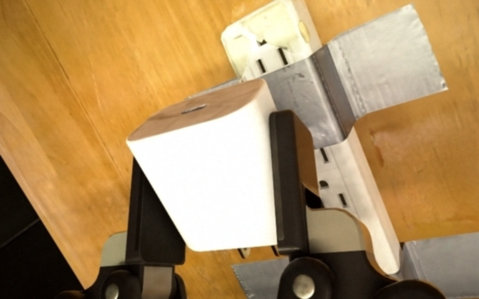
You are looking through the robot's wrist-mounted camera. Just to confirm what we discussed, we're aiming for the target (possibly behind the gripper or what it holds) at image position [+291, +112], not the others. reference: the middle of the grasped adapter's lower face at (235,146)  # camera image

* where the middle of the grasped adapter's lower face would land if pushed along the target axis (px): (293,94)

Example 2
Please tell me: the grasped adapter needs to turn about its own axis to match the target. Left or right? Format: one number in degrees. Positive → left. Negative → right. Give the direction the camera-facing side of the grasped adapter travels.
+6
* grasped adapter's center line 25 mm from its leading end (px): (210,189)
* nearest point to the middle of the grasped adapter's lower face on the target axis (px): (235,171)
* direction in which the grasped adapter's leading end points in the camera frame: [0.28, -0.51, 0.82]

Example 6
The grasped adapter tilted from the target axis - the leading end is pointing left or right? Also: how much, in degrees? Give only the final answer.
left, 7°

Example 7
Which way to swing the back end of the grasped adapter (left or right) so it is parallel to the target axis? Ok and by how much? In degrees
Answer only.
left, 7°

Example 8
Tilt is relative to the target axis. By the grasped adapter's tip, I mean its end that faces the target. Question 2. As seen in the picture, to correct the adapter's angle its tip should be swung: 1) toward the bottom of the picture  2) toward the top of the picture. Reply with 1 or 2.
1

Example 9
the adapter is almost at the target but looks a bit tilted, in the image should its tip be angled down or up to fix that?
its tip should be angled down.
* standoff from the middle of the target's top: 73 mm

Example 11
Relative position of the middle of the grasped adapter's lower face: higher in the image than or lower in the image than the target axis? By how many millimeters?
higher, 10 mm

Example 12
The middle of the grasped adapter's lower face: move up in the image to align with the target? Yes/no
no
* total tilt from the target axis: 10°
